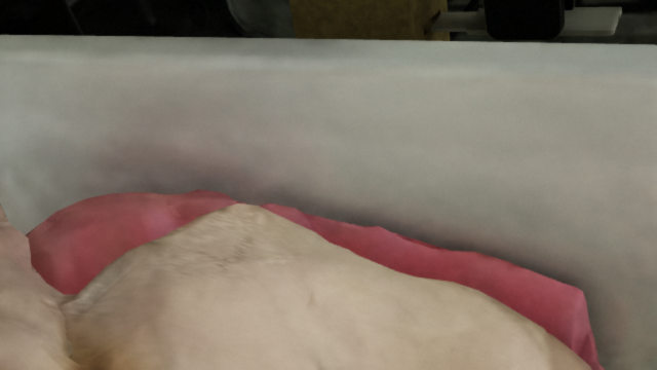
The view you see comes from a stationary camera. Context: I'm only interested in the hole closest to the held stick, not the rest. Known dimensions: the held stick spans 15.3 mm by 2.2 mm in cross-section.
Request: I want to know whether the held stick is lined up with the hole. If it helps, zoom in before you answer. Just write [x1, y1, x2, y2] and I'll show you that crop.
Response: [310, 0, 590, 280]
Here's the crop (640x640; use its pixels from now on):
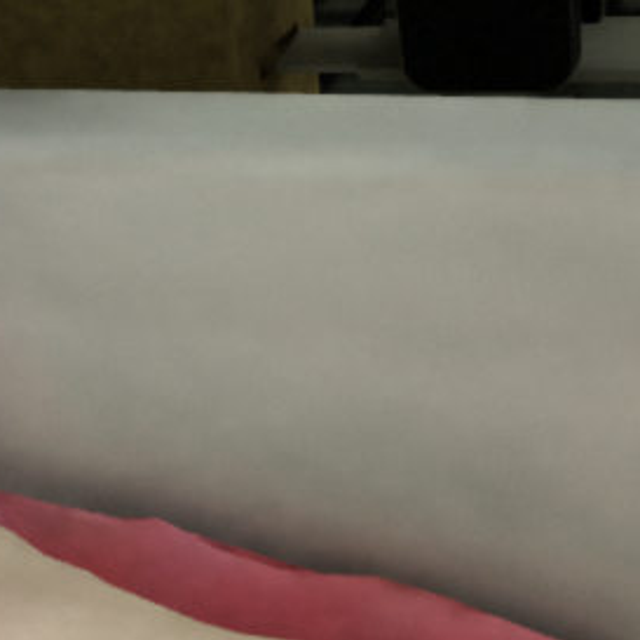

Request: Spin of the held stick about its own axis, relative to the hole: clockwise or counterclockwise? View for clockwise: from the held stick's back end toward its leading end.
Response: Counterclockwise

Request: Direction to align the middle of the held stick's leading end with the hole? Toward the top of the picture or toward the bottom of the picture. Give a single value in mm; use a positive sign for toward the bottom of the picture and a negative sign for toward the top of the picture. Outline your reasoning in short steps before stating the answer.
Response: Leading end at [288, 50], hole at [279, 51]
Gap along the axis ≈ 2.3 mm
Pushed straight in, it lands at [272, 50]
Its miss has a component of 1.0 px toward the top of the picture
Scale that way ≈ 7.23 px/mm
Offset = 1.0 / 7.23 = 0.1 mm
Answer: 0.1

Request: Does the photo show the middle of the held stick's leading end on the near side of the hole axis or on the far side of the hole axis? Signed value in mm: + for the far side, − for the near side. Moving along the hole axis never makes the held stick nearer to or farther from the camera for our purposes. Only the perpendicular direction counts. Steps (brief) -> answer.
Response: Leading end at [288, 50], hole at [279, 51]
Gap along the axis ≈ 2.3 mm
Pushed straight in, it lands at [272, 50]
Its miss has a component of 7.2 px to the near side
Scale that way ≈ 2.49 px/mm
Offset = 7.2 / 2.49 = 2.9 mm
Answer: -2.9

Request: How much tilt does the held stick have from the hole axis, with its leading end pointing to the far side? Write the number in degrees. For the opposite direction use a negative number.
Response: 0
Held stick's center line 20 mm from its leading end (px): [428, 49]
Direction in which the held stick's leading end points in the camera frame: [-0.89, -0.08, 0.45]
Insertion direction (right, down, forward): [-0.89, -0.08, 0.45]
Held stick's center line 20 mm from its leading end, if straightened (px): [427, 50]
